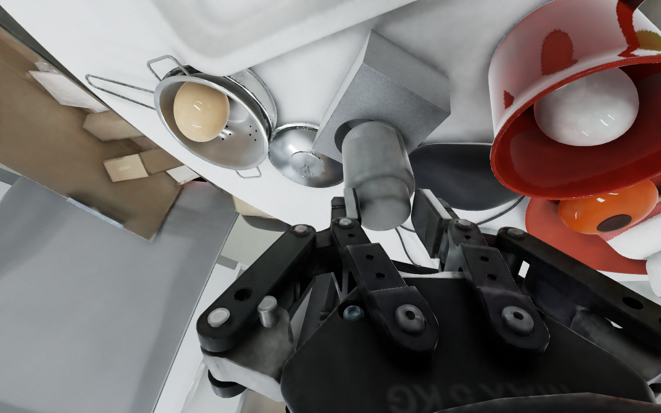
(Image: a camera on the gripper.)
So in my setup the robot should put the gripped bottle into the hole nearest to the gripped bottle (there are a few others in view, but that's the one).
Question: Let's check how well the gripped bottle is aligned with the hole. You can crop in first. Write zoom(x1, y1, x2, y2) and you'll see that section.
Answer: zoom(310, 90, 490, 270)
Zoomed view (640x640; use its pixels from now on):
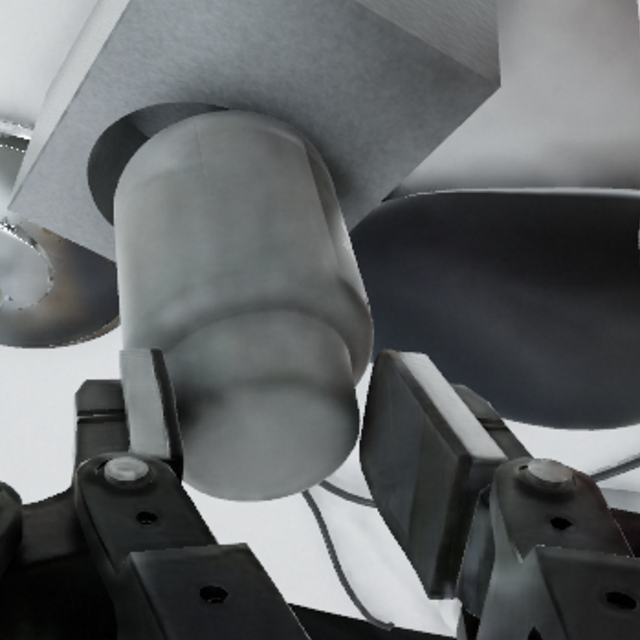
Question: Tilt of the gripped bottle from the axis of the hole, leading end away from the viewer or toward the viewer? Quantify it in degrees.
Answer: Away, 12°
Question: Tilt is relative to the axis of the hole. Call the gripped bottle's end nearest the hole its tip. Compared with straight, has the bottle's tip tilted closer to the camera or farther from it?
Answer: Farther from the camera.
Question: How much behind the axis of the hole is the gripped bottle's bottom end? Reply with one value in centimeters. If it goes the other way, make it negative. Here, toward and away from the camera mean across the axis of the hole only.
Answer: -0.29
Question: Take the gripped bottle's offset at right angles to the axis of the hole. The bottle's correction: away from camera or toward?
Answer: Away from the camera.
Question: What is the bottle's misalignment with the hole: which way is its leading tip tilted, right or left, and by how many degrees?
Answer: Left, 11 degrees
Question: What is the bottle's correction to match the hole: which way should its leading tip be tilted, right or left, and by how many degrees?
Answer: Right, 11 degrees
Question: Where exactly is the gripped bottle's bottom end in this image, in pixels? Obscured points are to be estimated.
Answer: (219, 198)
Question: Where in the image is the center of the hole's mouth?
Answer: (191, 185)
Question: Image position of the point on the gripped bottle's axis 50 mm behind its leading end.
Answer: (249, 353)
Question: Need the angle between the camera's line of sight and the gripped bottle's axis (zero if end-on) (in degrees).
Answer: 32°
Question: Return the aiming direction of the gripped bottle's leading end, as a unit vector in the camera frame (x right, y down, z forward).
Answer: [0.00, -0.69, 0.73]
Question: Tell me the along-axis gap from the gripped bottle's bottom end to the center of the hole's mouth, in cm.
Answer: 0.58 cm
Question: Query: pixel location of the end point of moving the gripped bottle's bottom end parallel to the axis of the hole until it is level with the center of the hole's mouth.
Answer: (223, 179)
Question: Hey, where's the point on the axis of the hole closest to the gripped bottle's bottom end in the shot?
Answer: (187, 203)
